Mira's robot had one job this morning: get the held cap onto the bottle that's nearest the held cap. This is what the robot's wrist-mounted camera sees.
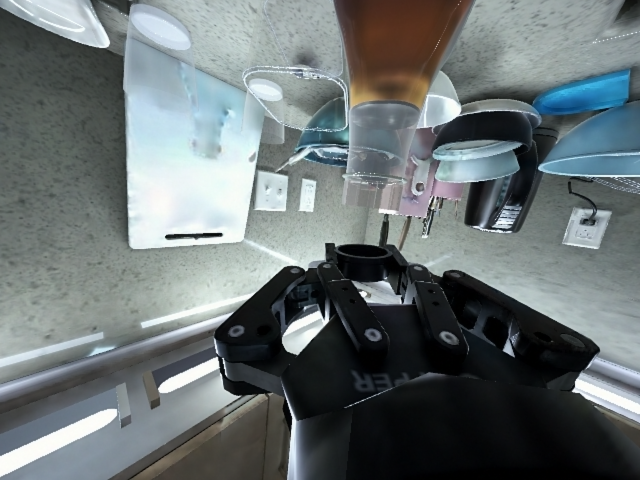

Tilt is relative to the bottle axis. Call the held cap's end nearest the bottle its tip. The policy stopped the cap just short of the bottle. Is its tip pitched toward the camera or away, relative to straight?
Its tip is pitched toward the camera.
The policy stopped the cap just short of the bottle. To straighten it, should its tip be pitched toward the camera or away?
Its tip should be pitched away from the camera.
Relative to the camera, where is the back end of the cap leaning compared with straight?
Away from the camera
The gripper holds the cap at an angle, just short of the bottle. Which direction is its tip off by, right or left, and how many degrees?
Left, 4.9 degrees
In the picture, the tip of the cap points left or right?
left
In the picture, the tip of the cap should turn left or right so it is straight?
right
